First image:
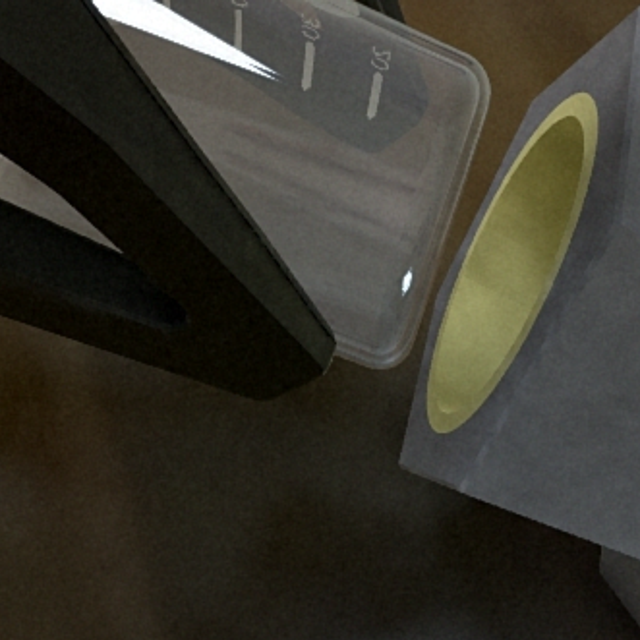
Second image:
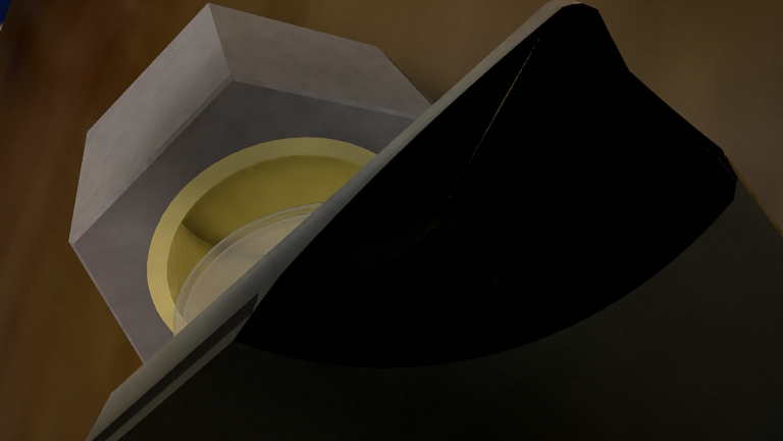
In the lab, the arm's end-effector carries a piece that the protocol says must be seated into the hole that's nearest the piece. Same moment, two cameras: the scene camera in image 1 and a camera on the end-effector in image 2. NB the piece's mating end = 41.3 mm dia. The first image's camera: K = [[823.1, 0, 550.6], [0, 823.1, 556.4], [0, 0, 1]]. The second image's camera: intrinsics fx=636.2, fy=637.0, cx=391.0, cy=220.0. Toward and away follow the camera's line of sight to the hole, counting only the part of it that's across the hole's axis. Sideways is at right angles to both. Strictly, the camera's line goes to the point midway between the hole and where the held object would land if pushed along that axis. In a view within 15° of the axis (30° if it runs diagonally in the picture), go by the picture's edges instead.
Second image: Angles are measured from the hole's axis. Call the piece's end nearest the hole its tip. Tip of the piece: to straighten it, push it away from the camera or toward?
Away
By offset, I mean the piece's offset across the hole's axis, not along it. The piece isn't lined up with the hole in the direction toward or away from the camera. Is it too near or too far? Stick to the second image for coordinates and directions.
Too near
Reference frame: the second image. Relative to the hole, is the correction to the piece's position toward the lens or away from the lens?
Away from the lens
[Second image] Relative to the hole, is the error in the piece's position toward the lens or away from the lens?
Toward the lens
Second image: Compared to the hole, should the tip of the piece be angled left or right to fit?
Right.
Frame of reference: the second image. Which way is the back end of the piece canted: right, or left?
It's canted right.
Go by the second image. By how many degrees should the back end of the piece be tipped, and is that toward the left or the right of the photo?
2°, toward the left.
